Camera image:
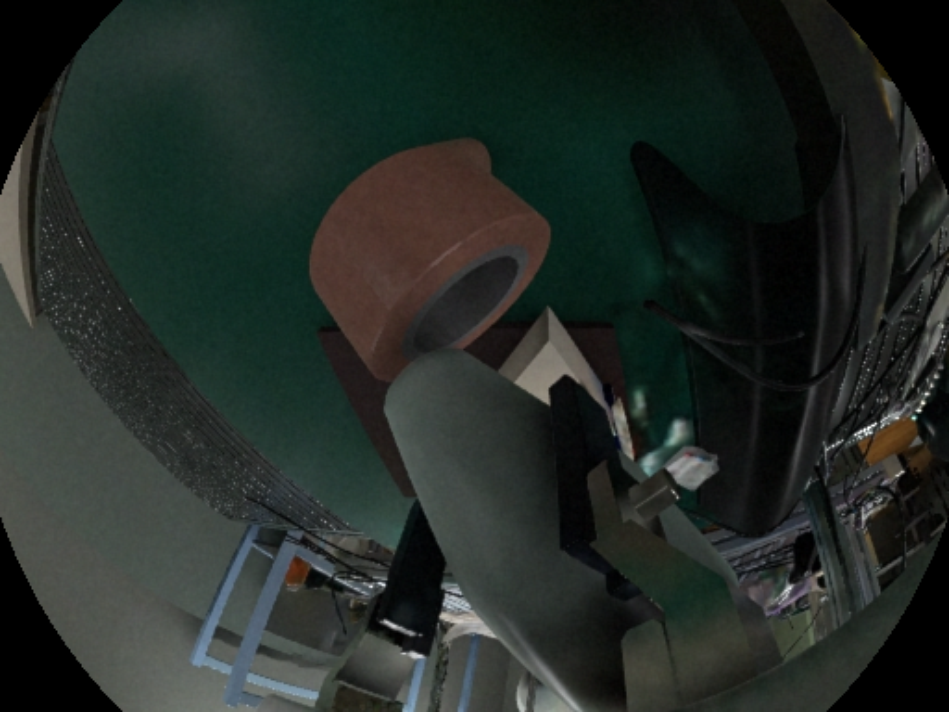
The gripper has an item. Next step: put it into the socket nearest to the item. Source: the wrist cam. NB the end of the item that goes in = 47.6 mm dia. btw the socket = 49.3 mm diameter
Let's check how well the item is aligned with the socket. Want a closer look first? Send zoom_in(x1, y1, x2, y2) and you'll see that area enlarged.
zoom_in(130, 162, 680, 712)
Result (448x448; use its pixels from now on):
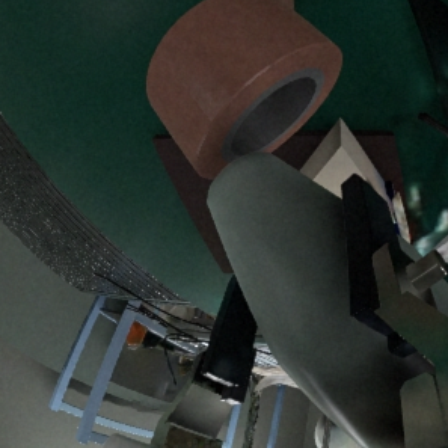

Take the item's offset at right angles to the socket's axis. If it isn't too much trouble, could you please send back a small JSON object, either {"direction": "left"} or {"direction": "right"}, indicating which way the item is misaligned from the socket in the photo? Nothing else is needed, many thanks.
{"direction": "left"}

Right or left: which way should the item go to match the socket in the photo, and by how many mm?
Right, 29 mm

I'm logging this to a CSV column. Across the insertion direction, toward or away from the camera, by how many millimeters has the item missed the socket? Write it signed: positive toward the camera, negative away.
6

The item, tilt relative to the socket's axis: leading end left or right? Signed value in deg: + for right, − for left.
1

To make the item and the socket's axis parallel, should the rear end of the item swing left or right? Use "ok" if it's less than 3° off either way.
ok
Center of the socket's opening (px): (275, 118)
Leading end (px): (230, 166)
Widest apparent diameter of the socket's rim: 110 px
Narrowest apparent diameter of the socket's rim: 38 px
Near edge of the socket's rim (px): (266, 97)
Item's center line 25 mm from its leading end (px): (266, 213)
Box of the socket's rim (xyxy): [231, 77, 316, 155]
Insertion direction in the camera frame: [-0.64, -0.74, 0.22]
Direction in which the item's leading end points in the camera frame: [-0.63, -0.75, 0.22]
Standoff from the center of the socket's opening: 5 mm
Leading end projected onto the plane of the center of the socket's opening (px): (223, 157)
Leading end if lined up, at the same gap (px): (283, 127)
